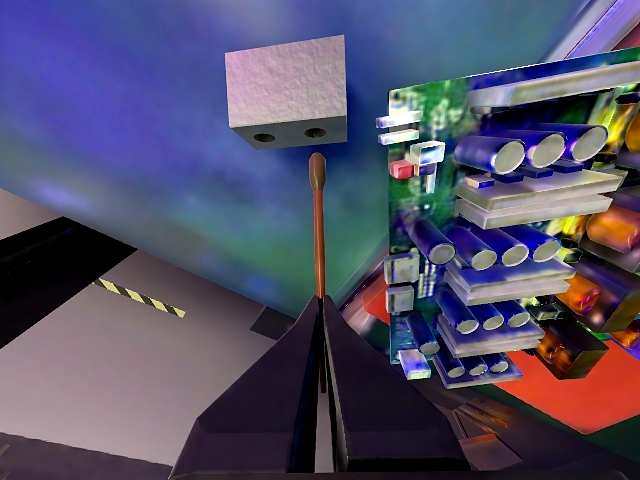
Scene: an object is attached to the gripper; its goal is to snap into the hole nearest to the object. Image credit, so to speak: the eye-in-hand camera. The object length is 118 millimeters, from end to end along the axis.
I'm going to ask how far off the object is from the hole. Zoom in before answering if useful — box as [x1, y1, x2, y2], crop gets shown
[240, 80, 380, 220]
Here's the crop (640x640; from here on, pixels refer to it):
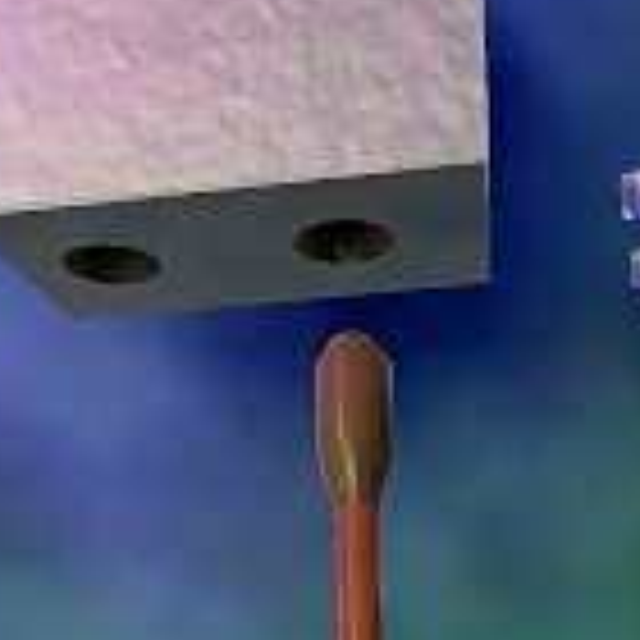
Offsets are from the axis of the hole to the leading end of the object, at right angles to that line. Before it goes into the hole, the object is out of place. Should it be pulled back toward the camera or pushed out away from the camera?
Pushed out
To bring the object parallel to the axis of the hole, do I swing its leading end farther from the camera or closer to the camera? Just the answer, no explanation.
Closer
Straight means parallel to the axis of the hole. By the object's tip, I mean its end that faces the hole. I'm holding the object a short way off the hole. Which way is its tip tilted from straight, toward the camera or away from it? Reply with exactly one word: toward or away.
away
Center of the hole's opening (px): [344, 242]
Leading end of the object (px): [353, 342]
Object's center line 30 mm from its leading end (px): [359, 592]
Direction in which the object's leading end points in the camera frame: [-0.03, -0.99, 0.12]
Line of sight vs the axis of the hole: 67.0°
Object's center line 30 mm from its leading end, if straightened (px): [363, 599]
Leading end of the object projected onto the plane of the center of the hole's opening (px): [348, 233]
